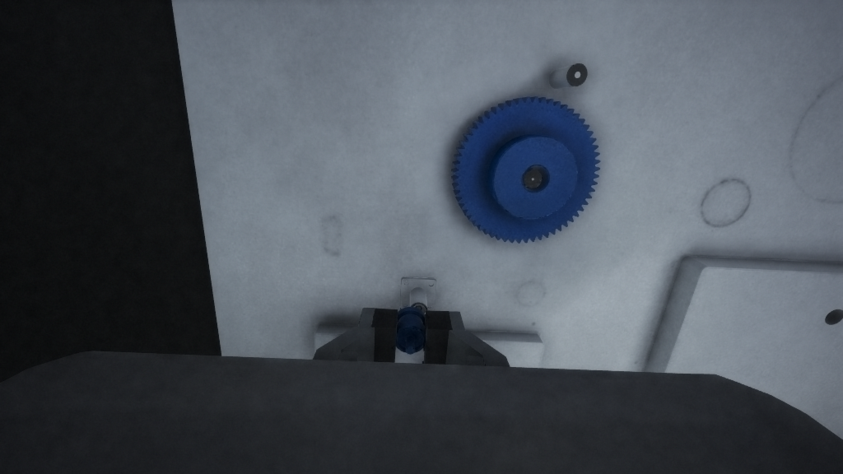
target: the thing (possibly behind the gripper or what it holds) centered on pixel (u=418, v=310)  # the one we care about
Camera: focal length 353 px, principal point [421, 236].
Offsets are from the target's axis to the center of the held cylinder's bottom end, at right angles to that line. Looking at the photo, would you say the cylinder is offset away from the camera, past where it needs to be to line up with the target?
Yes
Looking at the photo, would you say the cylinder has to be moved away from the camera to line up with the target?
No
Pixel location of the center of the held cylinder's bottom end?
[410, 320]
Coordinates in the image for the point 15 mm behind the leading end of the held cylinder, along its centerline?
[410, 340]
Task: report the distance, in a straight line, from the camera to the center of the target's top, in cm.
16.6 cm
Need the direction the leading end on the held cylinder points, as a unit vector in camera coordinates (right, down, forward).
[-0.03, -0.31, 0.95]
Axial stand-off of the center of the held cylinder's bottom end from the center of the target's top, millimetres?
4.8 mm
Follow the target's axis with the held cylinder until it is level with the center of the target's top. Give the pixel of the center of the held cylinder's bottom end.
[410, 314]
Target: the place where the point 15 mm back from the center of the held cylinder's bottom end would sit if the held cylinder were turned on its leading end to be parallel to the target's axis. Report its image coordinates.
[410, 340]
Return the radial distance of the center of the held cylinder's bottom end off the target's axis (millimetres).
4.3
